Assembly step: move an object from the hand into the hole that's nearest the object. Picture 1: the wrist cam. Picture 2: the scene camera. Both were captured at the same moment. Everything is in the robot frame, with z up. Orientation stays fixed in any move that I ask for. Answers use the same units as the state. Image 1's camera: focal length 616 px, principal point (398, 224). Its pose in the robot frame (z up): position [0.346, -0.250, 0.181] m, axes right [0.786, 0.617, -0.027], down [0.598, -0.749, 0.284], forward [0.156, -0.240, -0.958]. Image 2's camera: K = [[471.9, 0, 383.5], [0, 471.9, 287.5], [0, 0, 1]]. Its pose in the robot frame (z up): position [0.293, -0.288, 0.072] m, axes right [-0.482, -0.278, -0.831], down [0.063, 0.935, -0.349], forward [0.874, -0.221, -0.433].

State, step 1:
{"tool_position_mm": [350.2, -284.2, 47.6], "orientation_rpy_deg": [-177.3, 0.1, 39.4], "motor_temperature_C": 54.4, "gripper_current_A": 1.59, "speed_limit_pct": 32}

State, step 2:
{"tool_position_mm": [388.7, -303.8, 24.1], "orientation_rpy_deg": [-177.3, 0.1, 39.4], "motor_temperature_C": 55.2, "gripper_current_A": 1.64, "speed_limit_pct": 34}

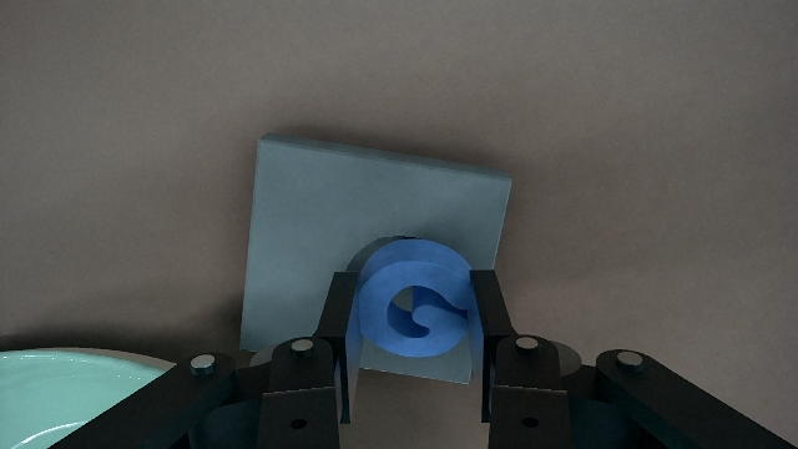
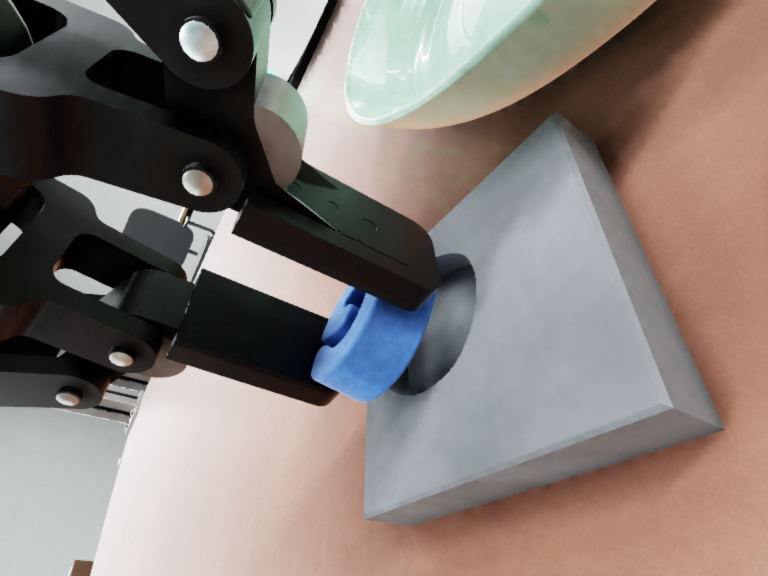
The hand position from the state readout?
[388.7, -303.8, 24.1]
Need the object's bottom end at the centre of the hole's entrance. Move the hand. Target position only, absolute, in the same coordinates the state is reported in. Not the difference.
[388.4, -309.8, 17.2]
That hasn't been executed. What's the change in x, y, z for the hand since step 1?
[38.5, -19.6, -23.5]
